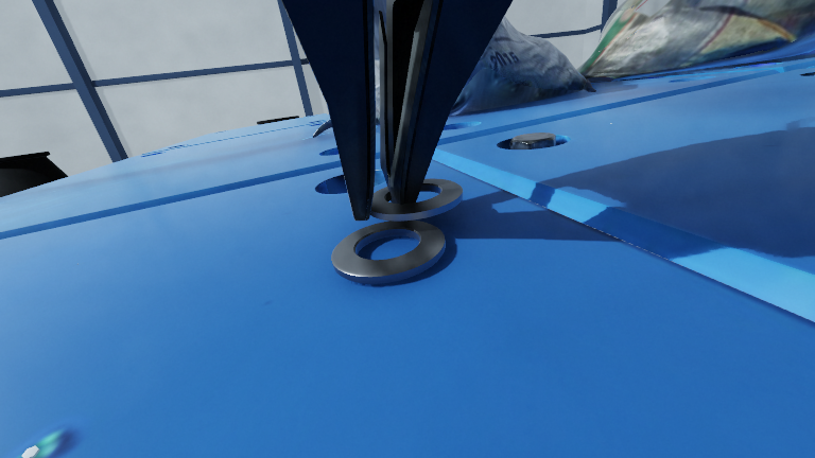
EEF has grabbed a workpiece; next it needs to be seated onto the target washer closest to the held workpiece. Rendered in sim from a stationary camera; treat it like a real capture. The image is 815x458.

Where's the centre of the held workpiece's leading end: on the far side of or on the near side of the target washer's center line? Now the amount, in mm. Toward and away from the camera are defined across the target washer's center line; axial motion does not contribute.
17.6 mm to the far side

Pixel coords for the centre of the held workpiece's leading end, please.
(414, 201)

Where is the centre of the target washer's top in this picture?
(387, 241)

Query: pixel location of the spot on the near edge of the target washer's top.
(389, 272)

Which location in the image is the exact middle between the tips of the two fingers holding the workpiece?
(383, 206)

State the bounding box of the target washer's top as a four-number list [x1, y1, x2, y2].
[330, 218, 444, 274]

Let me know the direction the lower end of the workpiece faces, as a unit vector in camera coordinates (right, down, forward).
[0.15, 0.90, 0.41]

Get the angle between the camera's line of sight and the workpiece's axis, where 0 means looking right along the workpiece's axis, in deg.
70

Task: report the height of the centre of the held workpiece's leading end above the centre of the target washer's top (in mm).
3.6

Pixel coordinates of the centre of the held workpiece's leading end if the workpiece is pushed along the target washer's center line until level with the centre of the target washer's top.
(416, 212)
